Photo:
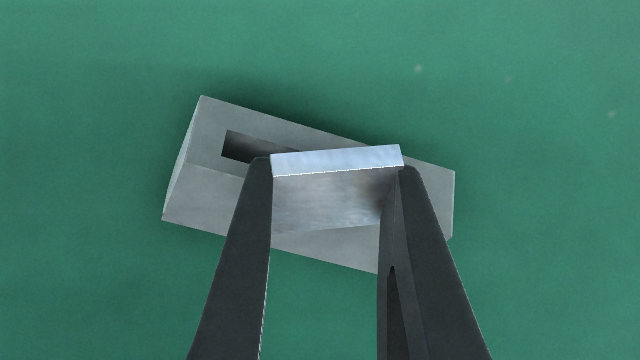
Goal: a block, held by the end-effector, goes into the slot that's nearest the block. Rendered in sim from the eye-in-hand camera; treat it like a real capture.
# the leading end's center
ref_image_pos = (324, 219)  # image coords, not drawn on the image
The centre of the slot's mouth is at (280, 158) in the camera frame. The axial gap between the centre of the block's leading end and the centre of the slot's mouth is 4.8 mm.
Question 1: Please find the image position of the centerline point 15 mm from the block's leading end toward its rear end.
(334, 175)

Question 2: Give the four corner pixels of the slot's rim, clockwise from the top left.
(226, 129), (336, 161), (333, 187), (220, 156)

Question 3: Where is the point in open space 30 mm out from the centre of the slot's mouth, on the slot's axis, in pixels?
(339, 72)

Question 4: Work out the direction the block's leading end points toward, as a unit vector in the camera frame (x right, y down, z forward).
[-0.09, 0.50, 0.86]

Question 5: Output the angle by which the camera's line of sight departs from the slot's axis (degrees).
30.5°

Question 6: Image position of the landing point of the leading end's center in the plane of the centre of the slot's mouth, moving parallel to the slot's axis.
(315, 228)

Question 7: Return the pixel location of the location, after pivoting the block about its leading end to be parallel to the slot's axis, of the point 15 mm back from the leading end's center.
(358, 186)

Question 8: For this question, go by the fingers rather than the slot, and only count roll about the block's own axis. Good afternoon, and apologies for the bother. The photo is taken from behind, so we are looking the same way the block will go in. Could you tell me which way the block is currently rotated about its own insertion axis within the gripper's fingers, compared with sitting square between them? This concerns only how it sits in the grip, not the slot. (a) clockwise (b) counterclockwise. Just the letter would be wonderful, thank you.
b

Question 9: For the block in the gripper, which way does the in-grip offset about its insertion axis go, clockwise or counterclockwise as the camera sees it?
counterclockwise

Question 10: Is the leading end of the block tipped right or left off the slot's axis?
right

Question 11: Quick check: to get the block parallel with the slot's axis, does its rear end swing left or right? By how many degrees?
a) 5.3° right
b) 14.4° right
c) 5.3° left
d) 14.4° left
b

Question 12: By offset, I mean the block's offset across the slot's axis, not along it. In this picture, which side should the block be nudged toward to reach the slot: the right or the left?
It should be nudged toward the left.

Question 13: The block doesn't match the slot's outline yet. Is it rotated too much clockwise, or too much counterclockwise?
It's rotated too much counterclockwise.

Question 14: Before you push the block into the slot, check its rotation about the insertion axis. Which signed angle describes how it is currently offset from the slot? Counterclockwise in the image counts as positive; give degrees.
+15.3°

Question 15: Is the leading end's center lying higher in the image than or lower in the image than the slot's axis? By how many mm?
lower, 13 mm

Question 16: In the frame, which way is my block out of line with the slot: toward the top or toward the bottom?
bottom

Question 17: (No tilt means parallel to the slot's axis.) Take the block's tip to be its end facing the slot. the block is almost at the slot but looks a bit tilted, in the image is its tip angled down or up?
its tip is angled down.

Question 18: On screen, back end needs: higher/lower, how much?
Lower, 5.3°
